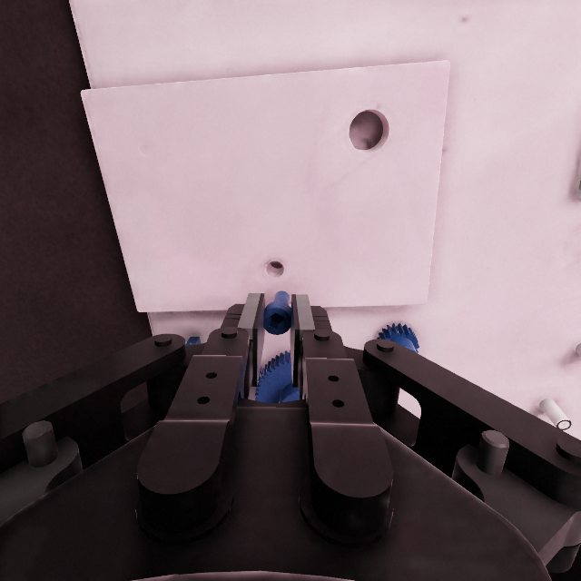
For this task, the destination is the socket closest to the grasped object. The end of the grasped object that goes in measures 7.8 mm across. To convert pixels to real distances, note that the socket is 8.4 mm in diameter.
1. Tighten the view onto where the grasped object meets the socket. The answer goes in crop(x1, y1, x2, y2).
crop(250, 240, 350, 340)
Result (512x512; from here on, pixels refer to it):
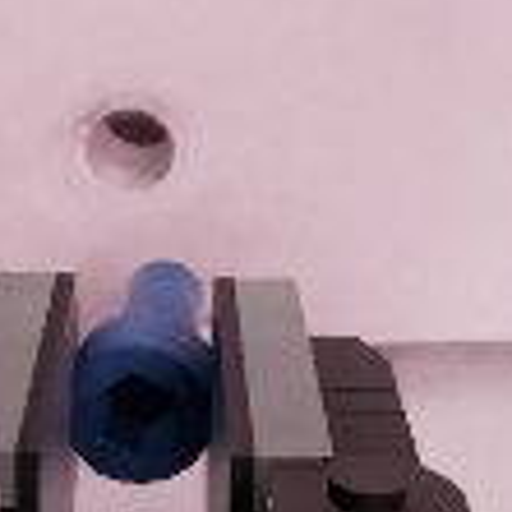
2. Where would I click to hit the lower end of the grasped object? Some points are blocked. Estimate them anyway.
[165, 297]
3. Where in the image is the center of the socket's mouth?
[128, 152]
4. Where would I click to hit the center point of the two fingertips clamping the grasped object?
[141, 418]
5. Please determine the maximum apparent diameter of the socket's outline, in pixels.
87
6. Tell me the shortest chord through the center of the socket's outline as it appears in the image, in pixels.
81
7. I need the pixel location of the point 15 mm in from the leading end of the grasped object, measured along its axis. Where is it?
[150, 360]
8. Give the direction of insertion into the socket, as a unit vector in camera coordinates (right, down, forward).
[0.07, -0.41, 0.91]
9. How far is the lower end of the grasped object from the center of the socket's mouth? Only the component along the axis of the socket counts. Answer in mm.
10.3 mm
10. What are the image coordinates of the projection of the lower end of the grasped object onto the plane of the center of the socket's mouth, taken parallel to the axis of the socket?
[174, 252]
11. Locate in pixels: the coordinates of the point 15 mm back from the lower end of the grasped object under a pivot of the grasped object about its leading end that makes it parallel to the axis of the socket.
[150, 373]
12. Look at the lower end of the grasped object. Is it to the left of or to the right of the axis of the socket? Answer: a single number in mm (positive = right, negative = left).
6.6
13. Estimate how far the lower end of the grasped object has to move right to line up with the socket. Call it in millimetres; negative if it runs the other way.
-6.6
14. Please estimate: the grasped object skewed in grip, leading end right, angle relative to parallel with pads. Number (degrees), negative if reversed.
4
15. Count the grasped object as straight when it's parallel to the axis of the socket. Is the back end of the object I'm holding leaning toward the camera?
Yes.
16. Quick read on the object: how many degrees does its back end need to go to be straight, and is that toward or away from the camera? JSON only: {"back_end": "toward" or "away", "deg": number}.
{"back_end": "away", "deg": 5}
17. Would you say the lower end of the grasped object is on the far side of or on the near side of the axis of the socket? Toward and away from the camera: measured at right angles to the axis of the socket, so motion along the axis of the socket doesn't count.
Far side
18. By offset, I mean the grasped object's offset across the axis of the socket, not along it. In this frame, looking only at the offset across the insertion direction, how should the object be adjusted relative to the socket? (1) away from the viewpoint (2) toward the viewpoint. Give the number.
2
